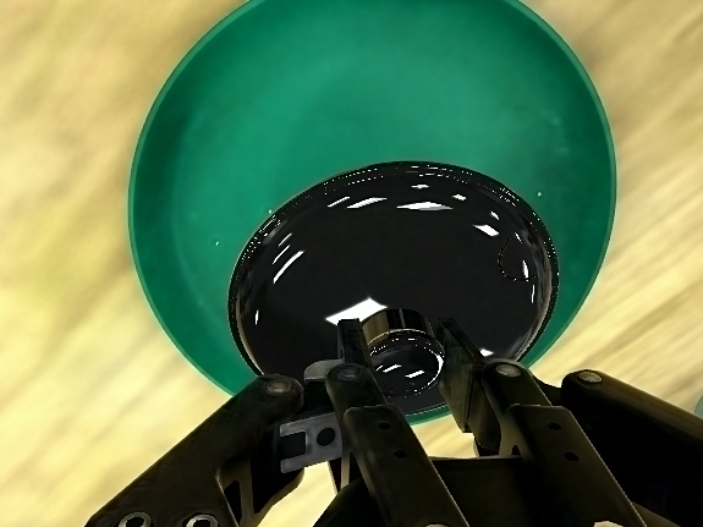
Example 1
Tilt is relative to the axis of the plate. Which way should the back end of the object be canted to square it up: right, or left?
It should be canted right.
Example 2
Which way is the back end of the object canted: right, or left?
It's canted left.
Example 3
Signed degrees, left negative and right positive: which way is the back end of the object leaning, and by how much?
-4°
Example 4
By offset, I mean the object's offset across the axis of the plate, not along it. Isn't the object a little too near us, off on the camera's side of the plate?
No
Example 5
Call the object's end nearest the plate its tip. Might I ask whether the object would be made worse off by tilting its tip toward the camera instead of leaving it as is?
Yes
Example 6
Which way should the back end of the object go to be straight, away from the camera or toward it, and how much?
Toward the camera, 11 degrees.
